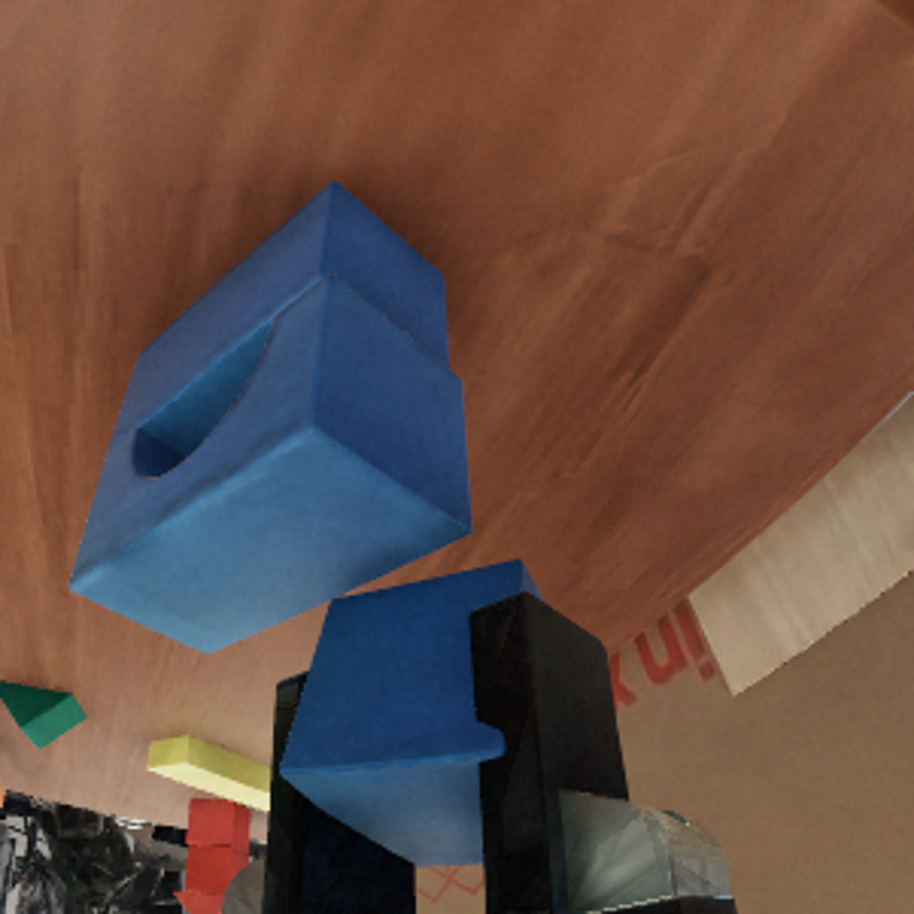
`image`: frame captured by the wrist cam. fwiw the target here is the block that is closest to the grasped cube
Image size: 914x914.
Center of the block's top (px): (246, 569)
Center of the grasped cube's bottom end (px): (465, 643)
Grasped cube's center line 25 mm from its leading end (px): (443, 795)
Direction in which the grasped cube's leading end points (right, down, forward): [0.13, -0.53, 0.84]
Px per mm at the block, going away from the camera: 3.6
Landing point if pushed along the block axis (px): (462, 598)
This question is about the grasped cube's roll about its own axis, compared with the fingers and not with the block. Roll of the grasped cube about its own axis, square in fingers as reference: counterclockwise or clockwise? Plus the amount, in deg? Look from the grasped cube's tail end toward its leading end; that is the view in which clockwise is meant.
Clockwise, 12.3°
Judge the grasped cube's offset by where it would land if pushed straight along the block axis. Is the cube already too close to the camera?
No
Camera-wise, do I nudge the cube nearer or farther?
nearer
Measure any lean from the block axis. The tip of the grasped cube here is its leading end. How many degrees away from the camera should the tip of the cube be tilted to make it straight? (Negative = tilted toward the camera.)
-10.7°
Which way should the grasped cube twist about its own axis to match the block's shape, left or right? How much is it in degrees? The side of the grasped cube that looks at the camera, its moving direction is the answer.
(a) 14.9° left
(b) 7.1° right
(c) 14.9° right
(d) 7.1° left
a
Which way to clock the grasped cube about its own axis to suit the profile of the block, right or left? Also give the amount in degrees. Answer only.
Left, 14.9°
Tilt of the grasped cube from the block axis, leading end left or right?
Right
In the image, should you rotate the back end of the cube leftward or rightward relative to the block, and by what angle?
Rightward, 9.9°
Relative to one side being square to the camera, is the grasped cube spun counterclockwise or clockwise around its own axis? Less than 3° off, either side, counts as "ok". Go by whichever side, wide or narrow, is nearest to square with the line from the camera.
Counterclockwise
